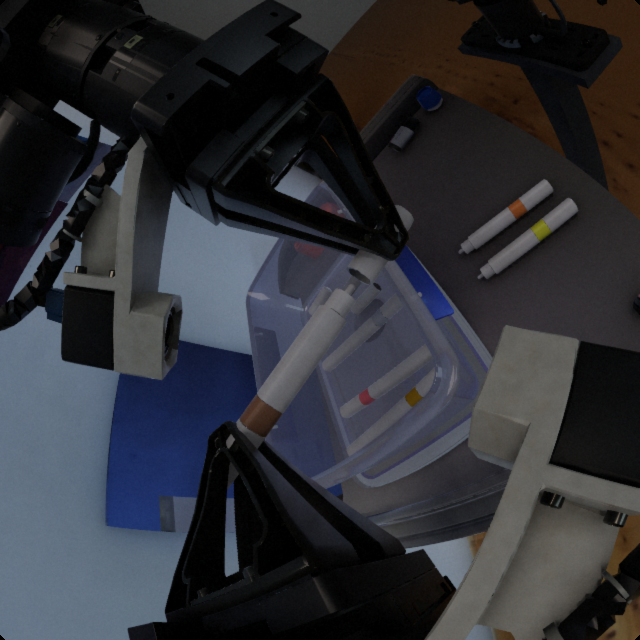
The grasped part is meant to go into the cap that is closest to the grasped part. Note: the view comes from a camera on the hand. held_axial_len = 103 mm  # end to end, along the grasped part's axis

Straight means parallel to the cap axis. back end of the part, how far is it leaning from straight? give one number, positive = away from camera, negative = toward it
-6°
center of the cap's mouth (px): (359, 276)
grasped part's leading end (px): (353, 284)
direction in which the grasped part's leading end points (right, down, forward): [0.57, -0.80, 0.18]
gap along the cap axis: 4.5 mm
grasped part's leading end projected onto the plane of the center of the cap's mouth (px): (359, 276)
